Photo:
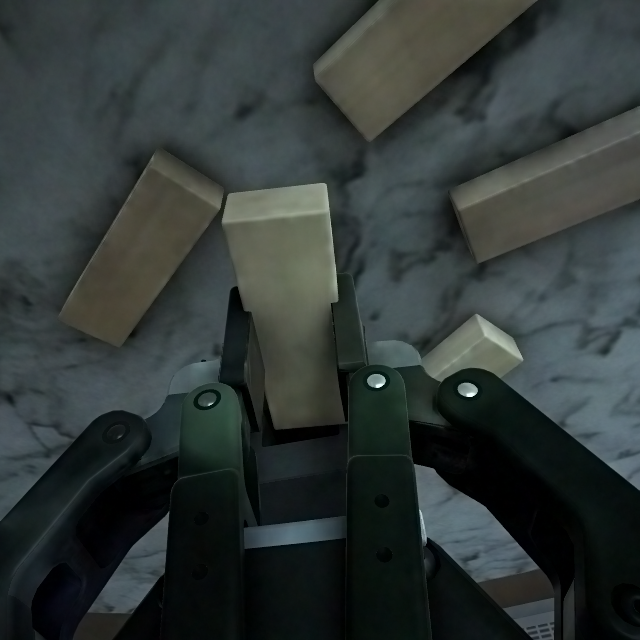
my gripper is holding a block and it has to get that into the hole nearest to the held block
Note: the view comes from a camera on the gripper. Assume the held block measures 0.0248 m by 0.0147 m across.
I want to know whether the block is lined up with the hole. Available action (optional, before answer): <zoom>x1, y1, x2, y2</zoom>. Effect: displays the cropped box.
<zoom>150, 90, 540, 480</zoom>
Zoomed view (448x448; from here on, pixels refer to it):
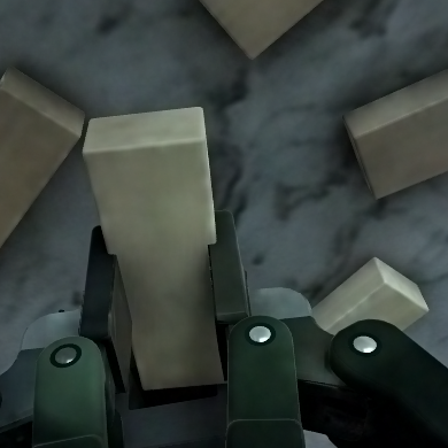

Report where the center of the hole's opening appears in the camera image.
(172, 381)

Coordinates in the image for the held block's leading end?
(186, 367)

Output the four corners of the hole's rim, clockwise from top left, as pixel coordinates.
(130, 367), (214, 353), (217, 395), (128, 410)

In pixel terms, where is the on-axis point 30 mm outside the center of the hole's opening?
(145, 308)

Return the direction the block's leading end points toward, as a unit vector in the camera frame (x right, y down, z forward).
[0.11, 0.76, 0.64]

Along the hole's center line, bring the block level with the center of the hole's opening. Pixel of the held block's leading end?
(190, 376)

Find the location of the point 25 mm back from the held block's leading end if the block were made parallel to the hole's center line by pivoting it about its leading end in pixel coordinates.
(166, 306)

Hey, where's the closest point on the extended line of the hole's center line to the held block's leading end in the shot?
(169, 372)

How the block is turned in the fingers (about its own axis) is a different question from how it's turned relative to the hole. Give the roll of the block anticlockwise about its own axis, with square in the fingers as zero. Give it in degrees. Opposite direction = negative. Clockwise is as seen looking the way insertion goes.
-1.4

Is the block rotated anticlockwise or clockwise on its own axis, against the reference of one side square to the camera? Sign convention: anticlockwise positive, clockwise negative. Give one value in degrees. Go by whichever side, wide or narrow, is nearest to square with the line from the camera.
-6.9

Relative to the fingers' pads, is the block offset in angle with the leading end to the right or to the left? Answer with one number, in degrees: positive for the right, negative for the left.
+0.5

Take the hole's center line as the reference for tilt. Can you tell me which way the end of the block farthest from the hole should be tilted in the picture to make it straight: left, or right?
Left
